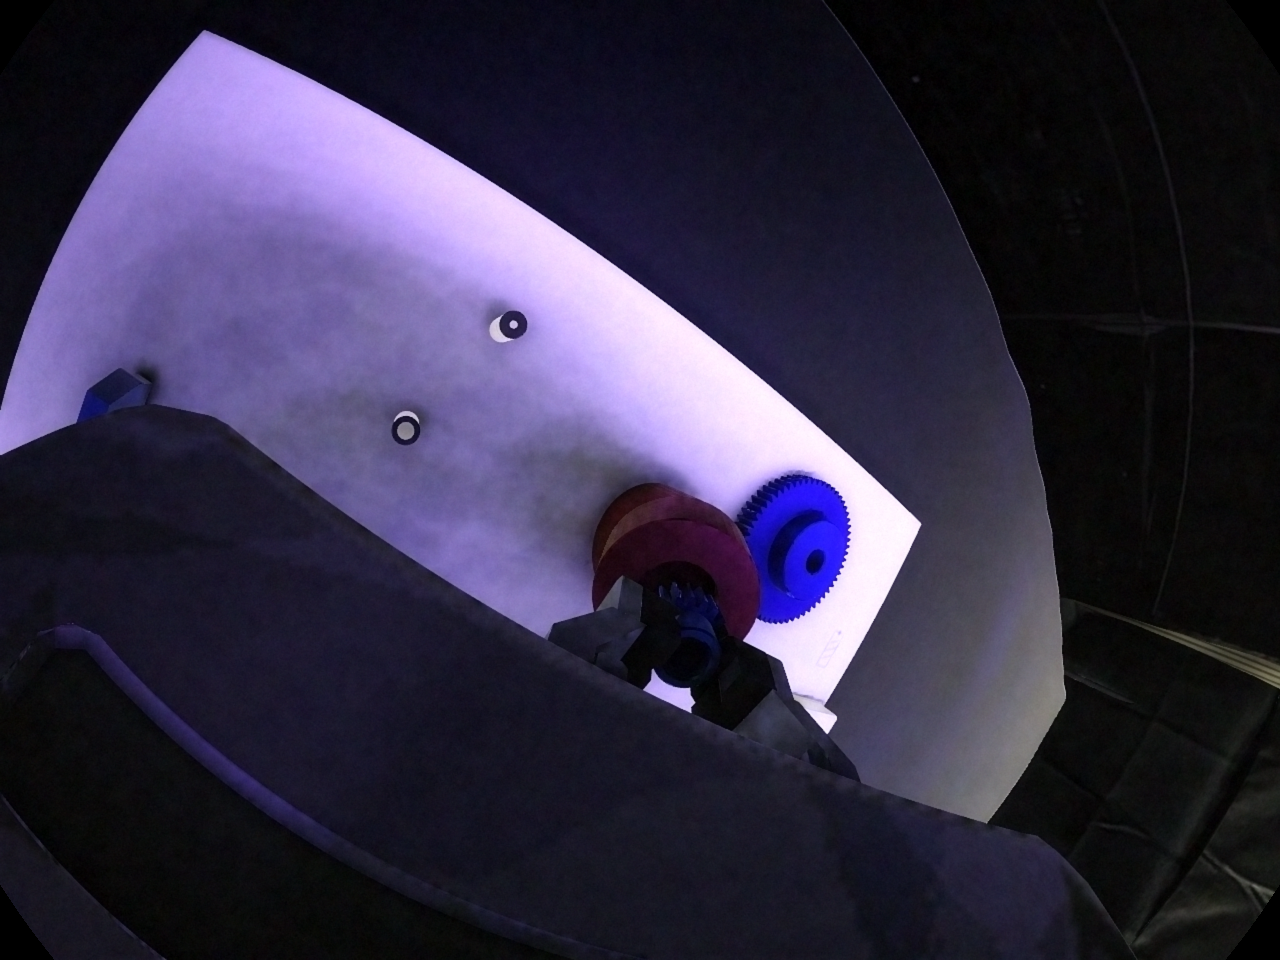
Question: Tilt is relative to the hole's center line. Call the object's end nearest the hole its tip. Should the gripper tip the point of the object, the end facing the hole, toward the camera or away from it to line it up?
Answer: Toward the camera

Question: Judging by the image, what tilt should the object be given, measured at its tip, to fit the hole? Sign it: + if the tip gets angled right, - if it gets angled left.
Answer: 6°

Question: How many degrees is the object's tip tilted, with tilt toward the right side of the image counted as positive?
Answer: -6°
